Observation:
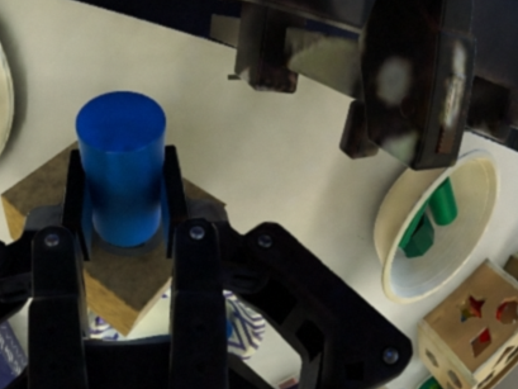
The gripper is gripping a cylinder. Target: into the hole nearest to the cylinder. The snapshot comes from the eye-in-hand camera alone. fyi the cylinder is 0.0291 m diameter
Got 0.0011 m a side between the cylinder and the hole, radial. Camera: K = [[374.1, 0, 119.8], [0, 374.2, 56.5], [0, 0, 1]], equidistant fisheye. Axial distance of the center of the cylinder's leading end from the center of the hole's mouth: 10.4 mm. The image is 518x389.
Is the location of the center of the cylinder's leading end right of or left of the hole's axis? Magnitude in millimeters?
0.1 mm left
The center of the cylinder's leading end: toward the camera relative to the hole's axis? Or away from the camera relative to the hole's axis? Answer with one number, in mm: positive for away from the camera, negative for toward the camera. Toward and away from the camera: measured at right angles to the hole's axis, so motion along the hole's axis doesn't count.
-5.7
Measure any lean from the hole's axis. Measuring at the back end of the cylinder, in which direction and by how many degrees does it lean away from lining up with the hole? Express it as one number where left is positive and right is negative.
+9°
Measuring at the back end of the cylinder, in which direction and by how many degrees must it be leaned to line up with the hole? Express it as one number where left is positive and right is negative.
-9°
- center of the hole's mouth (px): (126, 219)
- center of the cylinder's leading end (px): (126, 218)
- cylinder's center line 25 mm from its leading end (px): (124, 184)
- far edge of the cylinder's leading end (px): (132, 192)
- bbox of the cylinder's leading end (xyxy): [93, 191, 160, 247]
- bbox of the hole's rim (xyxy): [92, 192, 159, 249]
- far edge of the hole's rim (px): (132, 193)
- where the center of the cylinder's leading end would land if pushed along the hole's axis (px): (123, 229)
